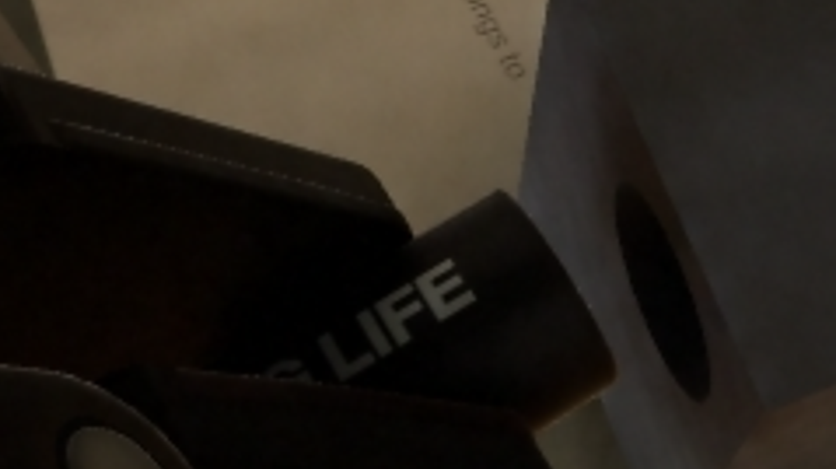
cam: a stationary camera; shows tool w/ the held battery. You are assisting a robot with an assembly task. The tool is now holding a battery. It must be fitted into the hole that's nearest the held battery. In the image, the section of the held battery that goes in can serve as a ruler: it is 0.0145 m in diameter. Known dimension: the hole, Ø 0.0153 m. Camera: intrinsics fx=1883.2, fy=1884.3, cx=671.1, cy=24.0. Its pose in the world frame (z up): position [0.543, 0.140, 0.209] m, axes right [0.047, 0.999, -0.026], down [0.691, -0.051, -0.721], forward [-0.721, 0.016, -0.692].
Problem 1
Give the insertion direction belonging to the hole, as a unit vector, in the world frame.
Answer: [-0.37, 0.93, 0.00]

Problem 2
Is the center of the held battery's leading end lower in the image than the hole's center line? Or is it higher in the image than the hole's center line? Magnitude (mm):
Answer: Higher, 2.8 mm

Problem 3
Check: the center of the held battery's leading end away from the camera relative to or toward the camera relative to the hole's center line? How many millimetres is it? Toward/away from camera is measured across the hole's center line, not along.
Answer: Toward, 5.5 mm

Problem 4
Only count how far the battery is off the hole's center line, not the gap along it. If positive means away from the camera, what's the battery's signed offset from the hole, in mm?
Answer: -5.5 mm

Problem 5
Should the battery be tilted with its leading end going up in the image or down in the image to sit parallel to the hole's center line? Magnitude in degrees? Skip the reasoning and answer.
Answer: Down, 12°

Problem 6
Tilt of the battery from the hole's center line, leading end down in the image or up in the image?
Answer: Up

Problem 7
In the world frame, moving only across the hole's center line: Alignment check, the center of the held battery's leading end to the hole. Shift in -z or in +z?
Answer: -z

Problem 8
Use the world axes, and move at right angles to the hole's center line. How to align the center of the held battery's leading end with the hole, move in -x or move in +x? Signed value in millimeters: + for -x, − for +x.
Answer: 0.9

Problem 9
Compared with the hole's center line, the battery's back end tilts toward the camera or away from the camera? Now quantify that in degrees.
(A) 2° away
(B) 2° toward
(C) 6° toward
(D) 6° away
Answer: D
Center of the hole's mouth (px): (660, 292)
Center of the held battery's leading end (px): (562, 281)
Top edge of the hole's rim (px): (620, 182)
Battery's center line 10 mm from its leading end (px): (423, 369)
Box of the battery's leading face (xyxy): [501, 184, 623, 378]
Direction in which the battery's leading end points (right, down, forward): [0.83, -0.51, 0.21]
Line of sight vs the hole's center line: 77°

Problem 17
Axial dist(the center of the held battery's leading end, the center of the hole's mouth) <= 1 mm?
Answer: No
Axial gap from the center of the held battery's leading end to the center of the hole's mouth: 7.0 mm
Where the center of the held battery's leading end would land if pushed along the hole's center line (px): (664, 243)
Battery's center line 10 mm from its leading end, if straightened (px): (409, 337)
